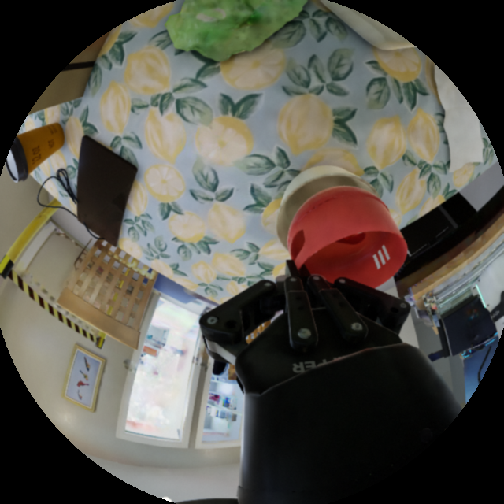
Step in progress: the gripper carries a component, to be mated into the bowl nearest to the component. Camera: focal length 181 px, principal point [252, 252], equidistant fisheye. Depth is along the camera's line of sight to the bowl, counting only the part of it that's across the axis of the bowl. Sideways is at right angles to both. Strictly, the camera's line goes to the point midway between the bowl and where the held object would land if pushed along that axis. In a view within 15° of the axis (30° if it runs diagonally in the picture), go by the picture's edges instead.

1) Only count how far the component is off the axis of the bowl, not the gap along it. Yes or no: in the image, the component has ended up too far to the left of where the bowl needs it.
No

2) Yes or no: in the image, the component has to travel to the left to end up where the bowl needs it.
Yes

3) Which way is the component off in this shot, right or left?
It's off to the right.

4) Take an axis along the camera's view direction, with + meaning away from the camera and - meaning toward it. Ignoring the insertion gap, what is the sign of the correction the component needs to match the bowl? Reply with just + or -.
+

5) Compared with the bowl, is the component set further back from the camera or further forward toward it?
Further forward

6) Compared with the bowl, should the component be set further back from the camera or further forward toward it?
Further back

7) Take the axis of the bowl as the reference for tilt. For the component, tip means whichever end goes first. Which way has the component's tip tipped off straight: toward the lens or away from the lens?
Toward the lens, by 5°.
